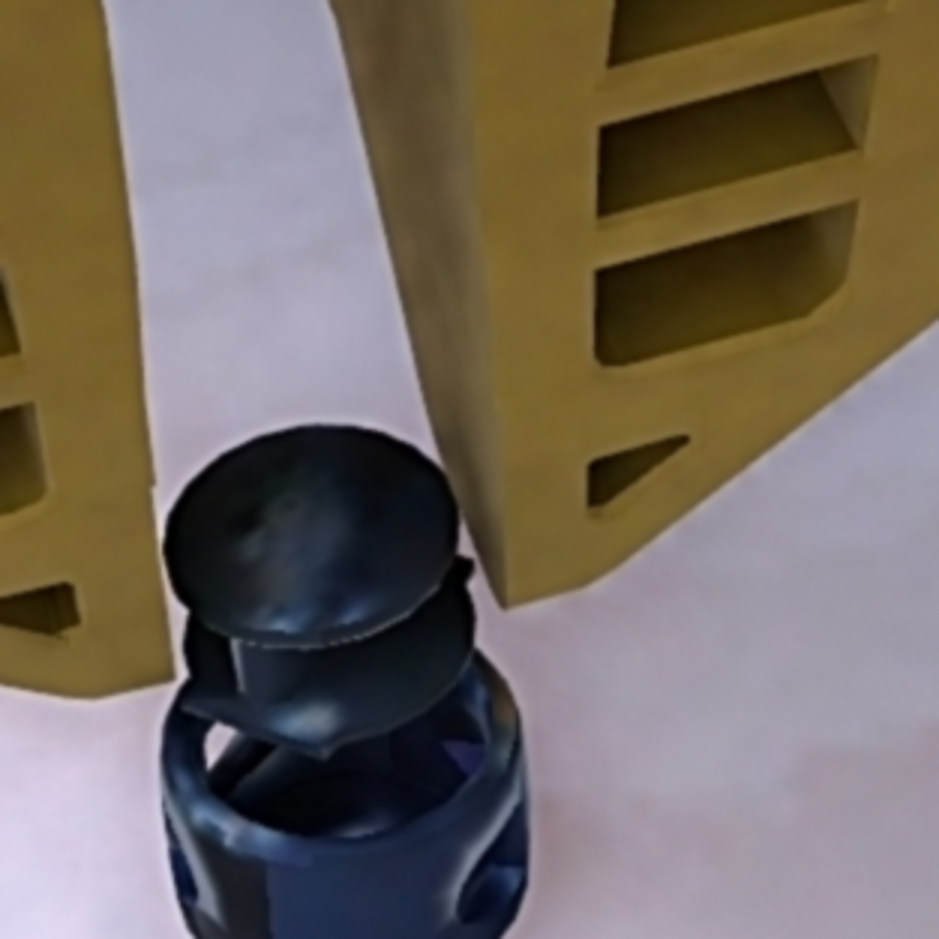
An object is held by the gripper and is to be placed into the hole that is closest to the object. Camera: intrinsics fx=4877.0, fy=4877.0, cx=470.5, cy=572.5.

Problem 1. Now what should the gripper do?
Tilt the object's top 4° right, pivoting on its lower end. Move the object 3.1 mm toward the camera. Then guide it straight in.
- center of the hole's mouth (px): [339, 725]
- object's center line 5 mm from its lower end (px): [316, 562]
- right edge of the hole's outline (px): [489, 712]
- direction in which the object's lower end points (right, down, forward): [0.11, 0.72, 0.69]
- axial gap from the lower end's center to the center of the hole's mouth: 2.2 mm
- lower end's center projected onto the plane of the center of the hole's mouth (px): [334, 678]
